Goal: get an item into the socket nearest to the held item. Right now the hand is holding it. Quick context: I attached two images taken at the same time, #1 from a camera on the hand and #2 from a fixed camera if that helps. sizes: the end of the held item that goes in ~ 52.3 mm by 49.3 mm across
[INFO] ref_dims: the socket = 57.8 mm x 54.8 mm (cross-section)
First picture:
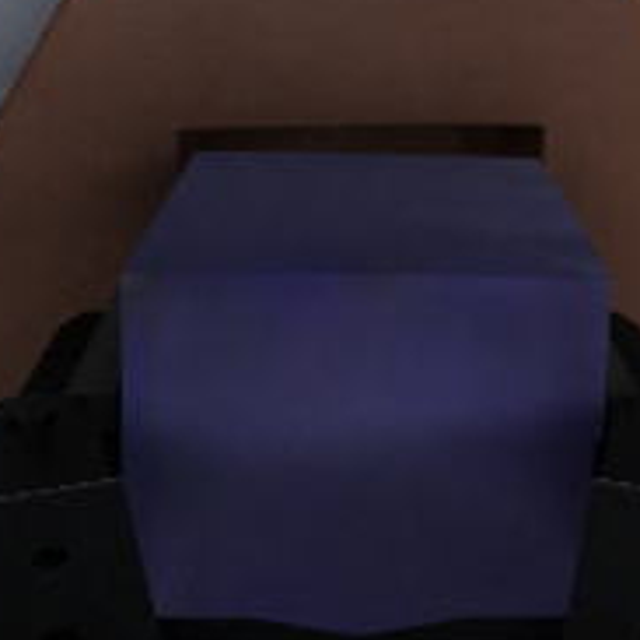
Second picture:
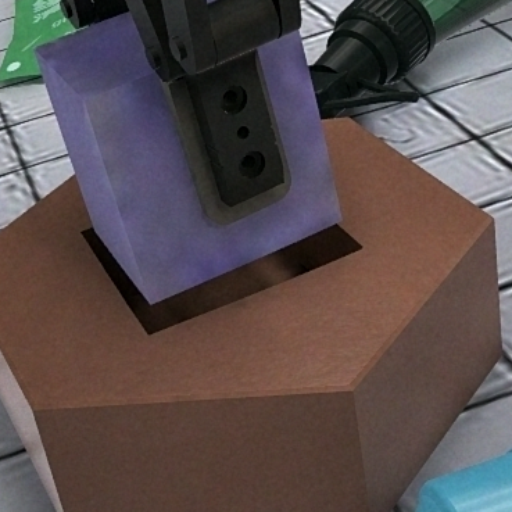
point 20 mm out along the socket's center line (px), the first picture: (379, 367)
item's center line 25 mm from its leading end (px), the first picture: (367, 404)
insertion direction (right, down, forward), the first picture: [-0.11, -0.15, 0.98]
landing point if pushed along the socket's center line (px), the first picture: (359, 315)
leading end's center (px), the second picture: (209, 226)
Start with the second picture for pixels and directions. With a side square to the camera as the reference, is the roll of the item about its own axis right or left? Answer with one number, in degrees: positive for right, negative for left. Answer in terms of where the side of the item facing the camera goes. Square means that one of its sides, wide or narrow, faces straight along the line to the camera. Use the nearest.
16
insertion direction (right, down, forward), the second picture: [0.19, 0.85, 0.49]
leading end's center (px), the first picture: (363, 325)
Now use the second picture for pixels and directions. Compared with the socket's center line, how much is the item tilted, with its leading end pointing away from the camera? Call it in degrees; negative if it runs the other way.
-5
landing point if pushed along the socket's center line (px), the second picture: (212, 240)
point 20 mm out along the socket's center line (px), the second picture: (199, 173)
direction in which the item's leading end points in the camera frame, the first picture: [0.00, -0.19, 0.98]
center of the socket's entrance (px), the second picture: (212, 240)
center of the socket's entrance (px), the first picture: (360, 316)
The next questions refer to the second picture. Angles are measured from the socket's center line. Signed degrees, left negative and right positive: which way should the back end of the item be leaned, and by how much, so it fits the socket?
+4°
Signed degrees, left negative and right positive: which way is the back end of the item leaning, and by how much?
-4°
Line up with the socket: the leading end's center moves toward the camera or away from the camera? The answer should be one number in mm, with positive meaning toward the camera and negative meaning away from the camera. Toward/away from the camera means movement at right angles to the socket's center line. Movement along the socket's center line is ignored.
0.1
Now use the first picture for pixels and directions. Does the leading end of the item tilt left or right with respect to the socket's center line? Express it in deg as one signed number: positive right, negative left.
7
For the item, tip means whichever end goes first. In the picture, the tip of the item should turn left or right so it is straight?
left
